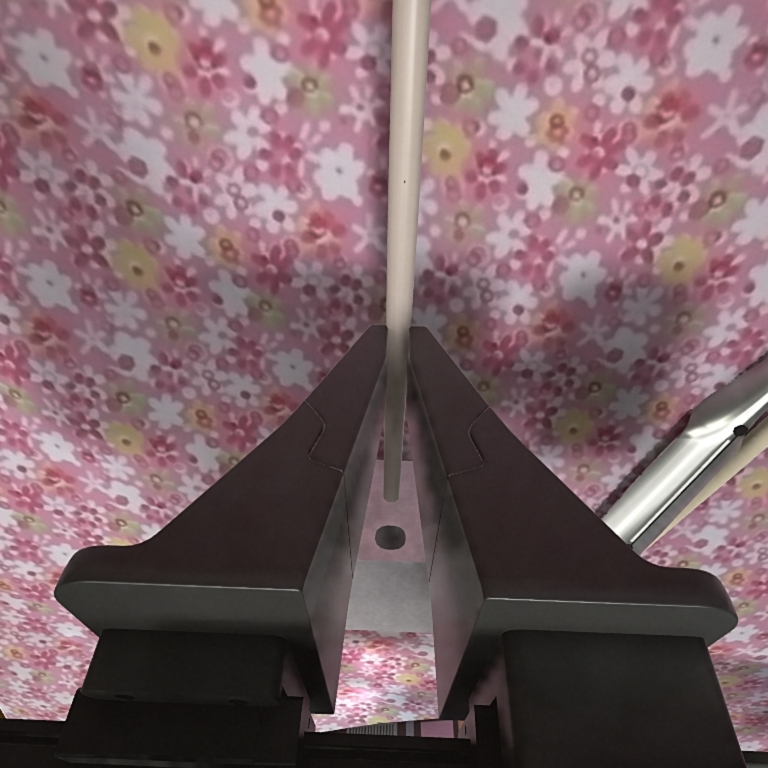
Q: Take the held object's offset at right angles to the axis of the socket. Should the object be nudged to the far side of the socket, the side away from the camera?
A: Yes
